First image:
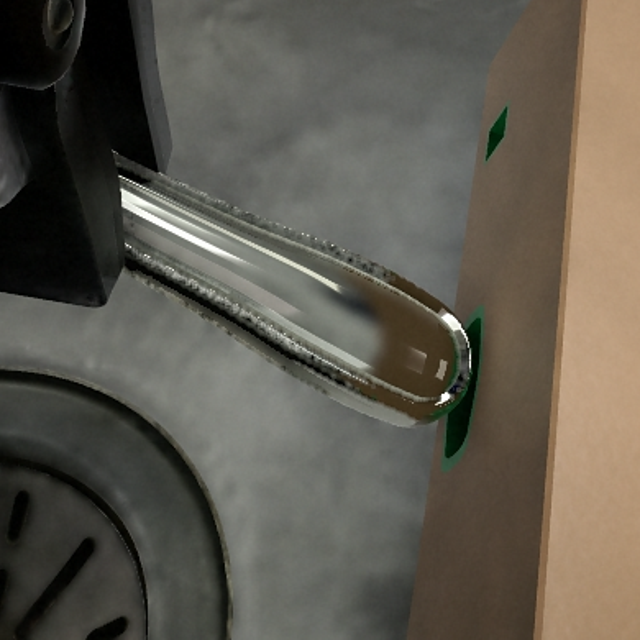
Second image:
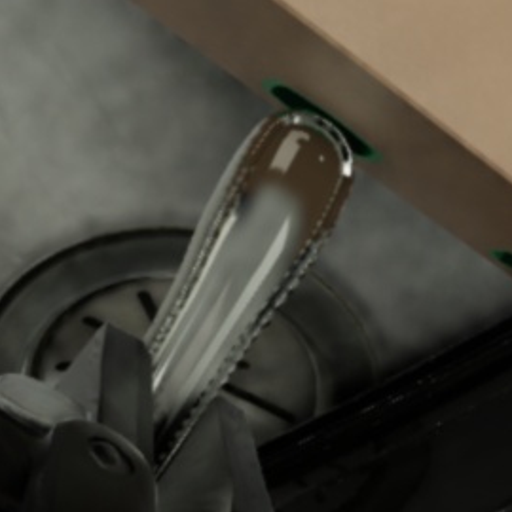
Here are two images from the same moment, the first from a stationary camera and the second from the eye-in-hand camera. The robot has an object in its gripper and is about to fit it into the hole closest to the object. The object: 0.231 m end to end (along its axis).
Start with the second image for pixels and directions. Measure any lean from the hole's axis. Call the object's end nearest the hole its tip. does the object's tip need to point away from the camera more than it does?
no
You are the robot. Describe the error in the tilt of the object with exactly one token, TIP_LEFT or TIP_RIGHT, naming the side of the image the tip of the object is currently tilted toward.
TIP_LEFT
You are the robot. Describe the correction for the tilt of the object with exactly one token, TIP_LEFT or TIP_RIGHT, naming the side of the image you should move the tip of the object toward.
TIP_RIGHT
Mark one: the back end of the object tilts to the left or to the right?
right
